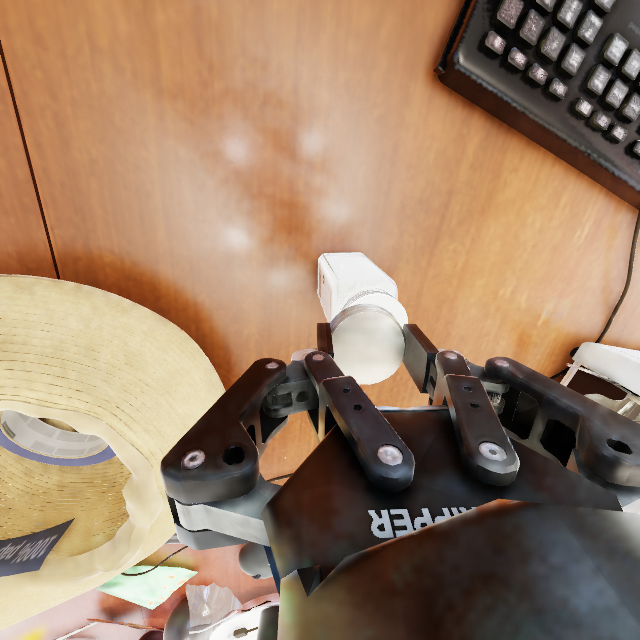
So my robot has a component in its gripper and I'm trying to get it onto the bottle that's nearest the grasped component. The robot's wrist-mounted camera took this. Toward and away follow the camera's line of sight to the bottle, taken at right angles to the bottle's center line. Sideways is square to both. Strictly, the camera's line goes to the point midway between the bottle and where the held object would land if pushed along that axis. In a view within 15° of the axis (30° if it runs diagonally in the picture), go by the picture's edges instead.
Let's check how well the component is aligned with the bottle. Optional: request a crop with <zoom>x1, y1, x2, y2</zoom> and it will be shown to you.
<zoom>280, 240, 440, 400</zoom>
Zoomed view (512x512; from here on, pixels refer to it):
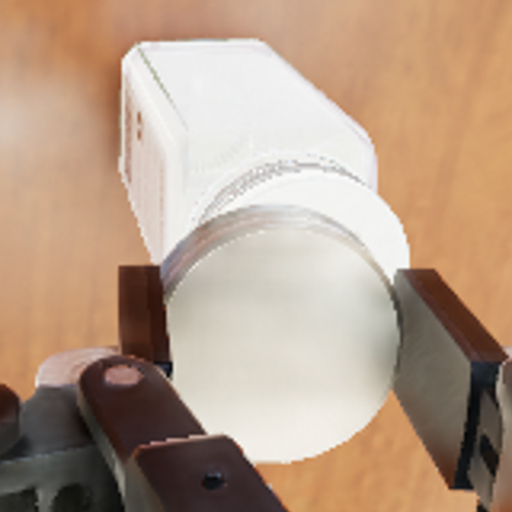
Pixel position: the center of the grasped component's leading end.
(266, 325)
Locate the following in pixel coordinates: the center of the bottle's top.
(306, 281)
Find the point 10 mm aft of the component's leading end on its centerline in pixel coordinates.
(277, 343)
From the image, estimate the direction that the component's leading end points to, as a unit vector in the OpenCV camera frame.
[-0.04, -0.25, 0.97]
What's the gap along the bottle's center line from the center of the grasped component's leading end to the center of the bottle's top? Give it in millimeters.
5.5 mm
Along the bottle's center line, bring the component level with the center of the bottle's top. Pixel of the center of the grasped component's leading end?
(258, 310)
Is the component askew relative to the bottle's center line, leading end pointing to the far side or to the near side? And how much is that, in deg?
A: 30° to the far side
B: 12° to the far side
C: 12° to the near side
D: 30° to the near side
B
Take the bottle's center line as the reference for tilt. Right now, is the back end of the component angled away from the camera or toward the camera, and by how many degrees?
Toward the camera, 12 degrees
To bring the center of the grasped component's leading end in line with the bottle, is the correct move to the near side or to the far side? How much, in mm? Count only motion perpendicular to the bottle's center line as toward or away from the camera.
Near side, 0.3 mm
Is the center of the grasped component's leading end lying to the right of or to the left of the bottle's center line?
Left
